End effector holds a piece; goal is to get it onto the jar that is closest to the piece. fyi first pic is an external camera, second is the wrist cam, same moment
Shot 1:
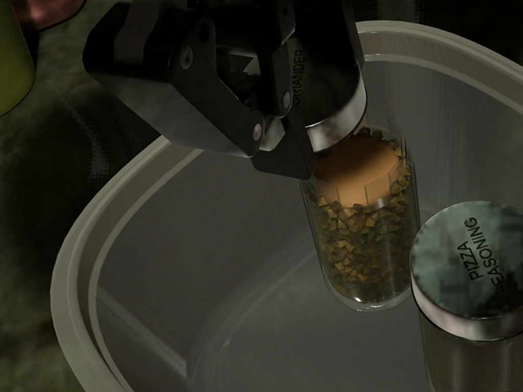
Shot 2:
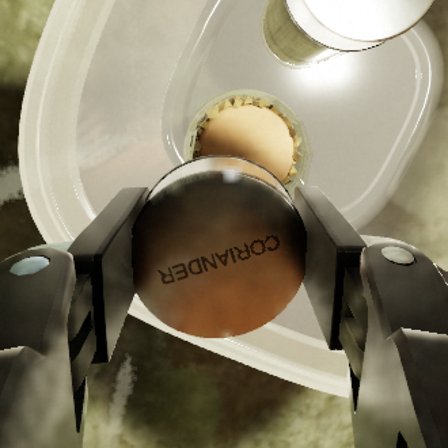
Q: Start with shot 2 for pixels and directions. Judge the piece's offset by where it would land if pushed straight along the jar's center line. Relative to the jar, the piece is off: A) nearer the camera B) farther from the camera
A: B

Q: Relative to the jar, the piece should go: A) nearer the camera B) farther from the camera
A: A

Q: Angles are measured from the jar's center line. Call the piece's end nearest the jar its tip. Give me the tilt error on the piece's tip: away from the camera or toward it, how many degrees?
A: Toward the camera, 3°

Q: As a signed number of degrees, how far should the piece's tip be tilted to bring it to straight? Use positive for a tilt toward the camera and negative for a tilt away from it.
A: -3°

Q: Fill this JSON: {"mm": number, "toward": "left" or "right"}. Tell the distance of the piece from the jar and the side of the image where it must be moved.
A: {"mm": 11, "toward": "right"}
